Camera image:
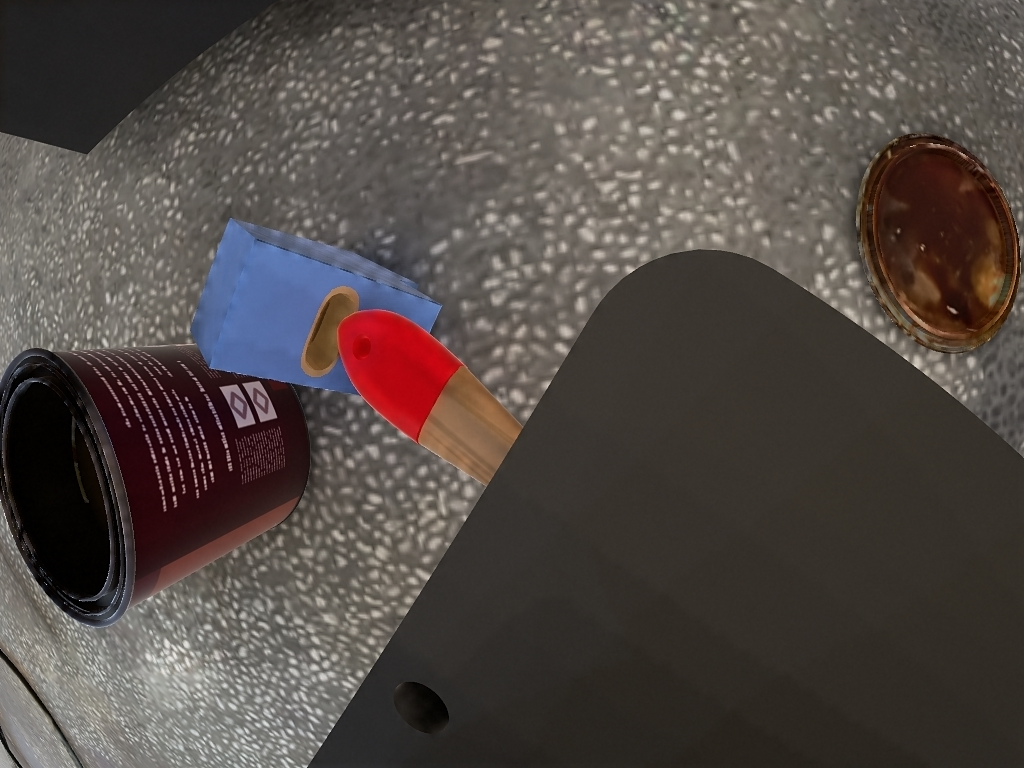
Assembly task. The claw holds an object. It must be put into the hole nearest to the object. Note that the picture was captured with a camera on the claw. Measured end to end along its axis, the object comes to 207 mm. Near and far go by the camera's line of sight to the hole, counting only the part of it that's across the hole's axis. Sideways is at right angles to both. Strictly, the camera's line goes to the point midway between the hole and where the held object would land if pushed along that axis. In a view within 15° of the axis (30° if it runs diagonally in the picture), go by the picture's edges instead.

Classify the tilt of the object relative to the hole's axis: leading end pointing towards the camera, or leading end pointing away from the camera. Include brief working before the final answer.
If it were straight, the object would be seen about 35° from end-on
It's seen about 47° from end-on
Its tail end leans 47 - 35 = 12° away from the camera, so its leading end points towards the camera
Final answer: towards
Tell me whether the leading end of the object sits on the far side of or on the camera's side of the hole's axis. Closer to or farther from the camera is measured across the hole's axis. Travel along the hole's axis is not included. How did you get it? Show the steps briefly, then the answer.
Leading end at (344, 323), hole at (329, 332)
Gap along the axis ≈ 0.8 mm
Pushed straight in, it lands at (343, 323)
Its miss has a component of 4.5 px away from the camera
Scale that way ≈ 2.5 px/mm
Offset = 4.5 / 2.5 = 1.8 mm
Final answer: far side
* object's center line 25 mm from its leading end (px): (391, 363)
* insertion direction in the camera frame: [-0.67, -0.44, 0.60]
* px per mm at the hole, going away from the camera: 2.5
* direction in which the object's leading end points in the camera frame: [-0.73, -0.54, 0.42]
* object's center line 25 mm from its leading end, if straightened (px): (382, 354)
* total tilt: 12 deg
